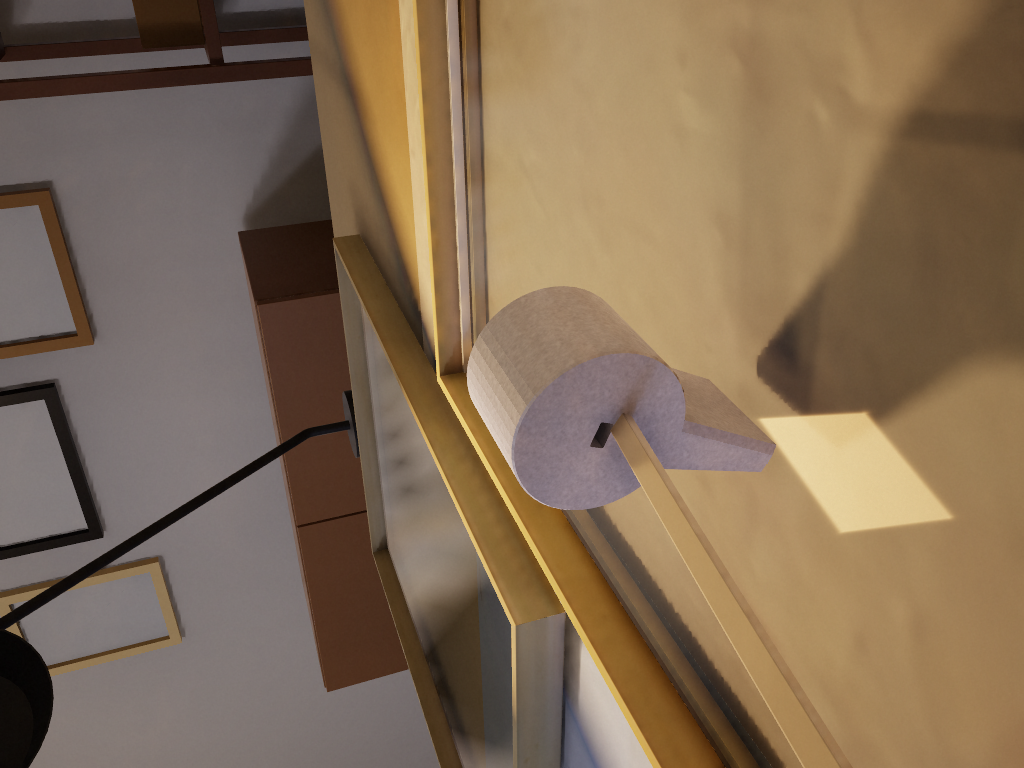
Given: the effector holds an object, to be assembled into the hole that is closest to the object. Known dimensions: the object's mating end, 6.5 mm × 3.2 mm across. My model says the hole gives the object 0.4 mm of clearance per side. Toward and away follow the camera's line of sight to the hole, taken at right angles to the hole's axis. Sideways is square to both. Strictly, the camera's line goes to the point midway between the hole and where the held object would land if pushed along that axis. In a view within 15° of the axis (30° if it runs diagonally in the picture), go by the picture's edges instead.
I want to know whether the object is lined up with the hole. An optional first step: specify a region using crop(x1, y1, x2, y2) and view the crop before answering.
crop(550, 370, 690, 510)
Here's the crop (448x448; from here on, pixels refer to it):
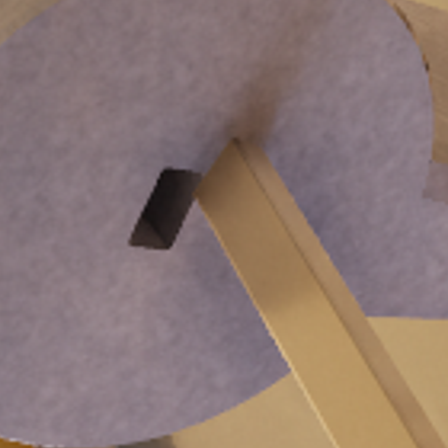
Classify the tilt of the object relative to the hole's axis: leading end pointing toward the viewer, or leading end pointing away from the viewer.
Away
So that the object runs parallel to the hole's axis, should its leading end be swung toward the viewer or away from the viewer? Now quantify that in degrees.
Toward, 6 deg
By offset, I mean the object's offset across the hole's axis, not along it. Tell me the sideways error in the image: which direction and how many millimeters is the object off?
Right, 5 mm
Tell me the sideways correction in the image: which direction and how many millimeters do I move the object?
Left, 5 mm
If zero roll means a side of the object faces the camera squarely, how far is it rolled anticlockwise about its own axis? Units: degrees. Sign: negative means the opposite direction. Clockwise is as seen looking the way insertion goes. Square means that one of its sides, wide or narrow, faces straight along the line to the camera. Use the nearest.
+29
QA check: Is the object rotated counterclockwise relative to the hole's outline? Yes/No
No
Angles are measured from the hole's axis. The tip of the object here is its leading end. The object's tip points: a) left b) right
b
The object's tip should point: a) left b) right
a
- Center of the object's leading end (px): (228,172)
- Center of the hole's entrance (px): (166,209)
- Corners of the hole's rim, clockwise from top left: (163,166), (207,173), (169,251), (126,245)
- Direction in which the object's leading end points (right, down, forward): [-0.22, -0.48, 0.85]
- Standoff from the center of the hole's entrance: 0 mm
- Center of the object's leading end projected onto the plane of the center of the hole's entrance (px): (225,169)
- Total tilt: 8 deg
